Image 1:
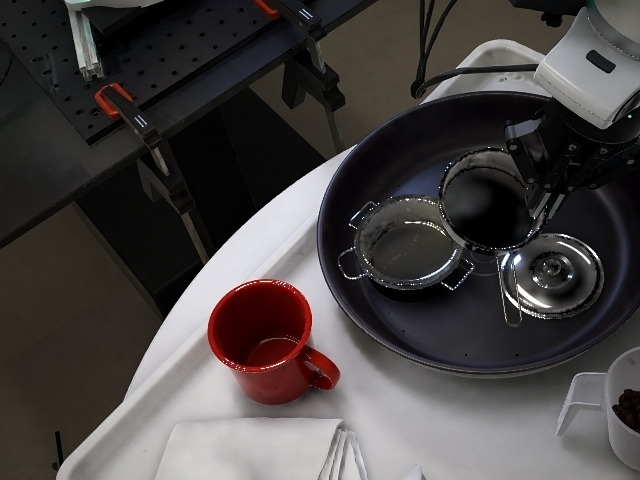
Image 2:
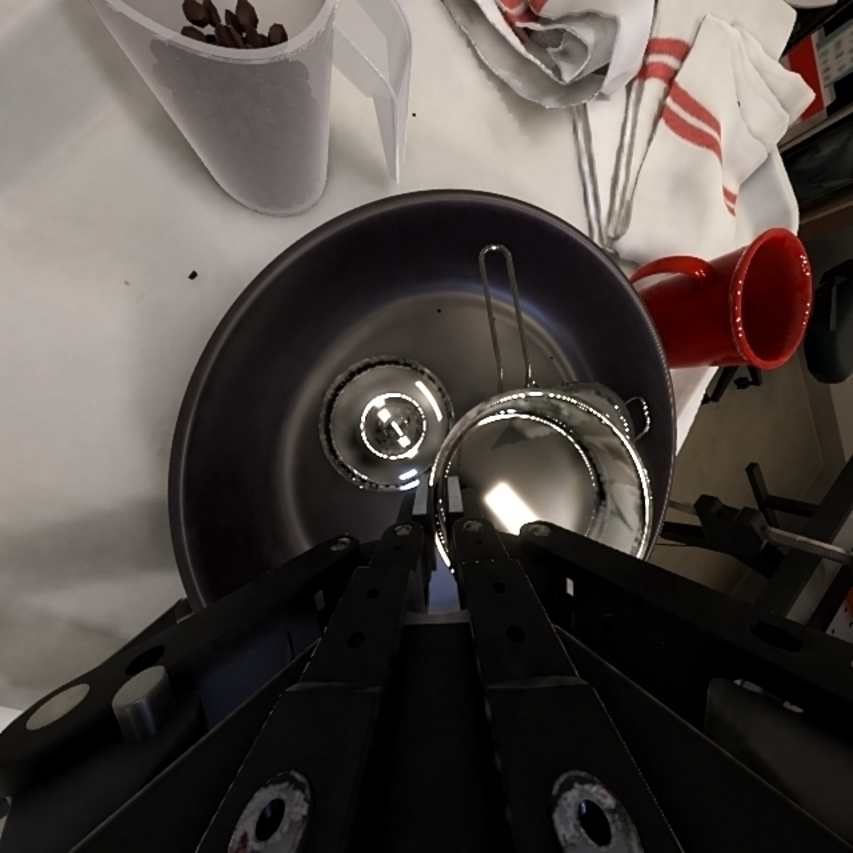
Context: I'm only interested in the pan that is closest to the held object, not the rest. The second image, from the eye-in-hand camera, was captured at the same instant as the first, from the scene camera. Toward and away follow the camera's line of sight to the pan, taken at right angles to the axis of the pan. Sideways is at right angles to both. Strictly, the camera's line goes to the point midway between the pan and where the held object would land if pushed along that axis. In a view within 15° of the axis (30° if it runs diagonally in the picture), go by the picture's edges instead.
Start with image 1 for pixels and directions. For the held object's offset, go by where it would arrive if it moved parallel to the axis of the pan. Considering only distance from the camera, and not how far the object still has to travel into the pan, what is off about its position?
It is too close to the camera

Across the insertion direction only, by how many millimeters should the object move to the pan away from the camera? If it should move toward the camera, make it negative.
+2 mm

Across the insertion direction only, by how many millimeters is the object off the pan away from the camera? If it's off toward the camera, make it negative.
-2 mm

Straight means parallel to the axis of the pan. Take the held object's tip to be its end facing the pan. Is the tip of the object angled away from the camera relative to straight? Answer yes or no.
yes

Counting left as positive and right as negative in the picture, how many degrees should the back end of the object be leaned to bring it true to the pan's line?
15°

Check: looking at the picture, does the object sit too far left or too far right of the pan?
Too far right
